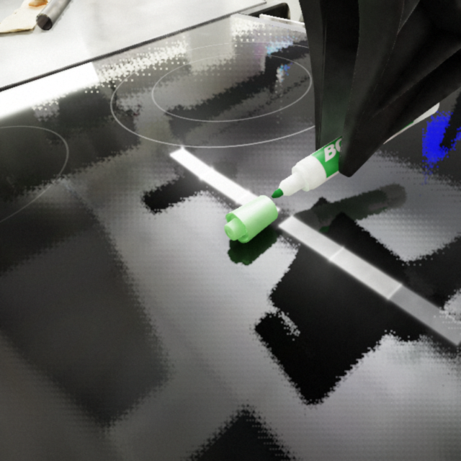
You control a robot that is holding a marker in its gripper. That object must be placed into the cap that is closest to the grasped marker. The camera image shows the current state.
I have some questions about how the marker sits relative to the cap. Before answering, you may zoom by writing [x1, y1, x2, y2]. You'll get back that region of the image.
[220, 150, 320, 250]
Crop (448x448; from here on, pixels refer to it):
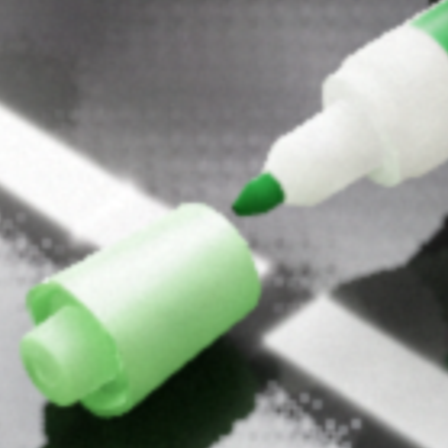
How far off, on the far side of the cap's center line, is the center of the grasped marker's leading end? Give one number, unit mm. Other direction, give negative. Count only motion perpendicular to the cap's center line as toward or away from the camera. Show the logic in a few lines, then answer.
Leading end at [235, 211], cap at [215, 258]
Gap along the axis ≈ 3.9 mm
Pushed straight in, it lands at [212, 226]
Its miss has a component of 15.6 px towards the camera
Scale that way ≈ 4.28 px/mm
Offset = 15.6 / 4.28 = 3.6 mm
=> -3.6
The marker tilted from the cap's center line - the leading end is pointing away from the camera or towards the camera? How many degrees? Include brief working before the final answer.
Leading end at [235, 211]
30 mm back along its center line: [429, 88]
If it were straight, that would be at [398, 105]
The difference has a component of 42.0 px towards the camera
At about 5.21 px/mm, that's 42.0 / 5.21 = 8.1 mm
Its tail end leans asin(8.1 / 30) = 16° that way, so its leading end points away from the camera
=> Away, 16 deg
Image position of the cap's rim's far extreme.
[190, 274]
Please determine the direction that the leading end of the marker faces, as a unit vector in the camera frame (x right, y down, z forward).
[-0.83, 0.53, -0.15]
